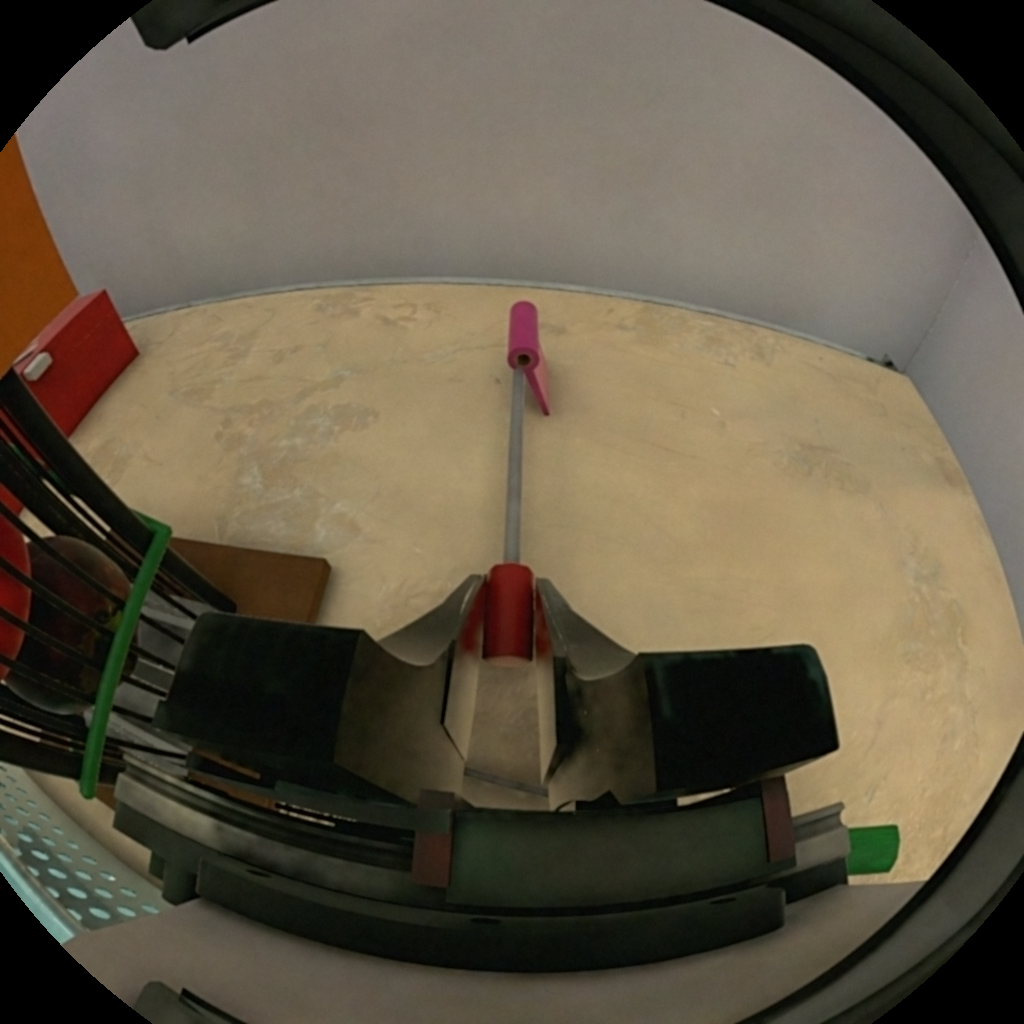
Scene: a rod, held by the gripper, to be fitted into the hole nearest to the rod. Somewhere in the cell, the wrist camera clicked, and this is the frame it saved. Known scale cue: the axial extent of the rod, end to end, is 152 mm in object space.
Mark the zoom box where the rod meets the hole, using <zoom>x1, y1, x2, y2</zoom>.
<zoom>460, 330, 560, 430</zoom>
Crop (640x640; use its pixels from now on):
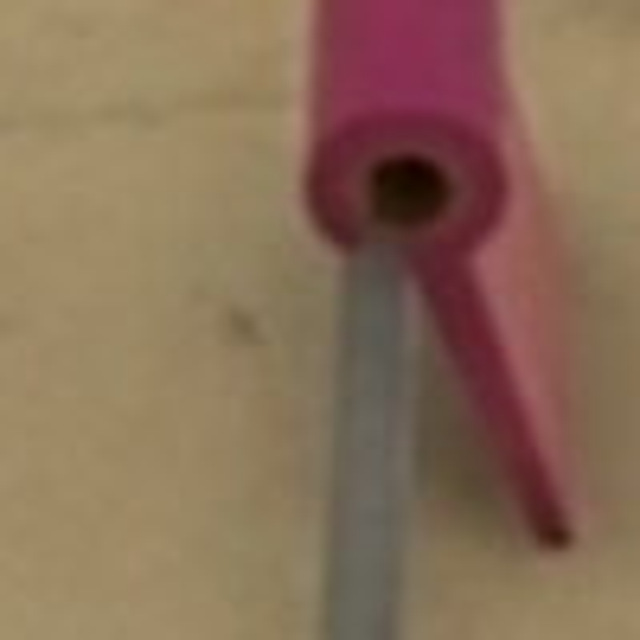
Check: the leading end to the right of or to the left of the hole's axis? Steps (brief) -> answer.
Leading end at (377, 239), hole at (406, 192)
Gap along the axis ≈ 1.4 mm
Pushed straight in, it lands at (377, 229)
Its miss has a component of 28.3 px to the left
Scale that way ≈ 12.05 px/mm
Offset = 28.3 / 12.05 = 2.3 mm
So: Left
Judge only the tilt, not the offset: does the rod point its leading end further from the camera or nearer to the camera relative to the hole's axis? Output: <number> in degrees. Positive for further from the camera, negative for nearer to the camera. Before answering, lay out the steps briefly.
Leading end at (377, 239)
30 mm back along its center line: (367, 476)
If it were straight, that would be at (372, 474)
The difference has a component of 2.1 px further from the camera
At about 9.78 px/mm, that's 2.1 / 9.78 = 0.2 mm
Its tail end leans asin(0.2 / 30) = 0° that way
So: 0
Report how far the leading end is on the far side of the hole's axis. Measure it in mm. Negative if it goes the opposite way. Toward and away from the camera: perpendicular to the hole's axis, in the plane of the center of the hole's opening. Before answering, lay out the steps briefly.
Leading end at (377, 239), hole at (406, 192)
Gap along the axis ≈ 1.4 mm
Pushed straight in, it lands at (377, 229)
Its miss has a component of 37.9 px further from the camera
Scale that way ≈ 9.53 px/mm
Offset = 37.9 / 9.53 = 4.0 mm
So: 4.0
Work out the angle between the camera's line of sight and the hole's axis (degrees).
36°
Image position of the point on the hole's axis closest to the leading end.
(406, 201)
